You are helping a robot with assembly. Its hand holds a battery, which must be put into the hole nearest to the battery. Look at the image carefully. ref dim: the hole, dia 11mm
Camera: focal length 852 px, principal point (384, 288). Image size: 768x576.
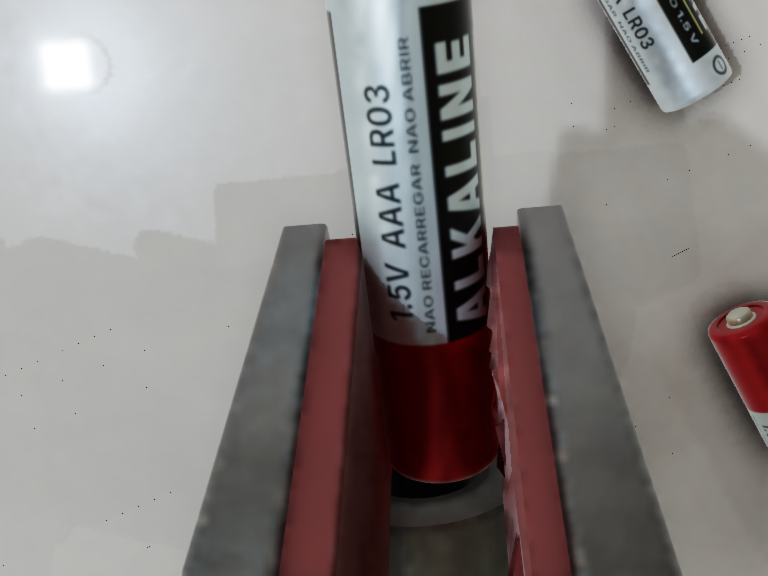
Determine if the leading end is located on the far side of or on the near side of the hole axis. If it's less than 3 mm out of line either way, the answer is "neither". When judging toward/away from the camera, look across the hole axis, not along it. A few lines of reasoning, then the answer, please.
Leading end at (443, 459), hole at (424, 468)
Gap along the axis ≈ 3.1 mm
Pushed straight in, it lands at (446, 490)
Its miss has a component of 24.5 px to the near side
Scale that way ≈ 5.33 px/mm
Offset = 24.5 / 5.33 = 4.6 mm
=> Near side
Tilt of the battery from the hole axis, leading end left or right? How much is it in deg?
0 deg
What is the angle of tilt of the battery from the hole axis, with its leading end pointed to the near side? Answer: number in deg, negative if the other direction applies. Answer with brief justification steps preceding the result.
If it were straight, the battery would be seen about 62° from end-on
It's seen about 53° from end-on
Its rear end leans 62 - 53 = 9° to the near side, so its leading end points to the far side
=> -9
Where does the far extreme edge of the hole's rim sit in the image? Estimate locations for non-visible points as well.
(422, 442)
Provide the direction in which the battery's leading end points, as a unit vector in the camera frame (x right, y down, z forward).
[0.11, 0.90, 0.42]
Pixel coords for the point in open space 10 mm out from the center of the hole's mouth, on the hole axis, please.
(413, 371)
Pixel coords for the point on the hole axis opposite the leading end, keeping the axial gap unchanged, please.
(421, 438)
